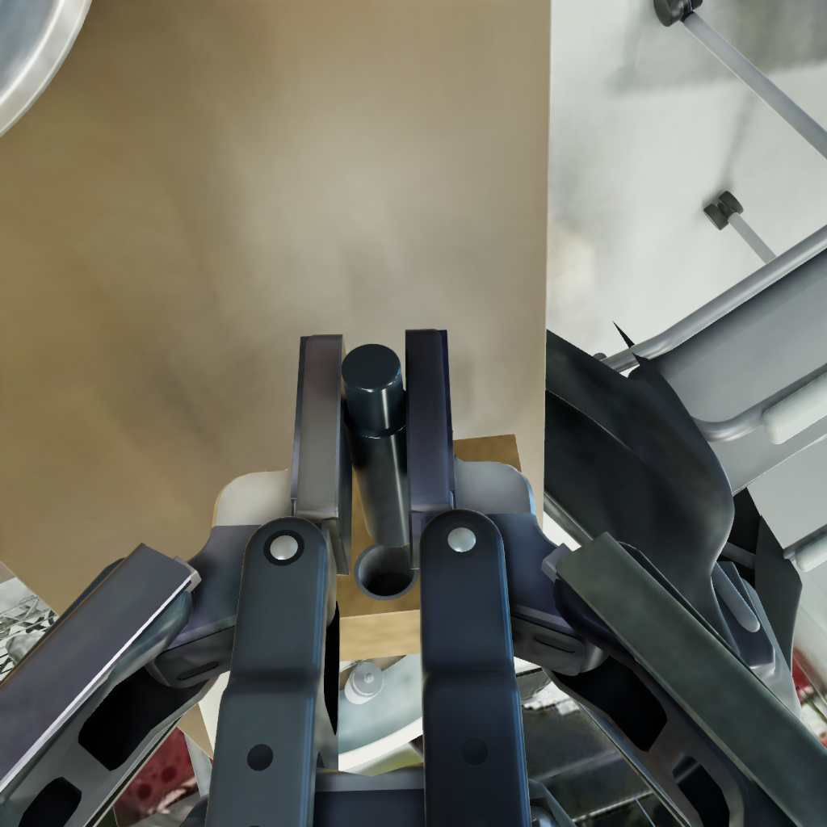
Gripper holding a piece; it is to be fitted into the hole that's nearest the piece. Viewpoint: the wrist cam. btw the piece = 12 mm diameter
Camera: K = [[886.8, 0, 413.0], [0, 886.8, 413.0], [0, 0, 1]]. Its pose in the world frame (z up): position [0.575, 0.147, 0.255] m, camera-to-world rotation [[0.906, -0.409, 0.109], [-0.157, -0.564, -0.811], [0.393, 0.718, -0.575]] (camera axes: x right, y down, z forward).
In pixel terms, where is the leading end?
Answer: (394, 522)
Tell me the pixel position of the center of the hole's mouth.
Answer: (386, 570)
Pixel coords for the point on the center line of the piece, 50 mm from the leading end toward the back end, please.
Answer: (373, 381)
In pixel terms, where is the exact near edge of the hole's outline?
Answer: (390, 595)
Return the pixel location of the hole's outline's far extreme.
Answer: (382, 545)
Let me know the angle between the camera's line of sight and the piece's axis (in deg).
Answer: 27.1 deg
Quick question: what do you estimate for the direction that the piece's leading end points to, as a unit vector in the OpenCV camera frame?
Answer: [0.05, 0.56, 0.83]
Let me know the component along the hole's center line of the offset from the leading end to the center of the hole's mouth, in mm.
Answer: 30 mm
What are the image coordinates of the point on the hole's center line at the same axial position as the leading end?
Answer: (374, 503)
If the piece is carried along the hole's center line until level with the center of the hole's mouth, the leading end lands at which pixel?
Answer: (404, 587)
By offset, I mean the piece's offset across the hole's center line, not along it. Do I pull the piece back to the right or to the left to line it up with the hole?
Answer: left
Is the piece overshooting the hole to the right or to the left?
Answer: right
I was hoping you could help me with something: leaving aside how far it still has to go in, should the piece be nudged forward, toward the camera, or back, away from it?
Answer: back
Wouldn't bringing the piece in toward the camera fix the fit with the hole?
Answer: No
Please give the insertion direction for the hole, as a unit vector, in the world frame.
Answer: [-0.10, -0.99, 0.00]
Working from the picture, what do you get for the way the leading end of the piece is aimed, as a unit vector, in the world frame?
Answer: [-0.09, -0.99, -0.06]
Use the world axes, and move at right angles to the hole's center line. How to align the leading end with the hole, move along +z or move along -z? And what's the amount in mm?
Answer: -z, 6 mm
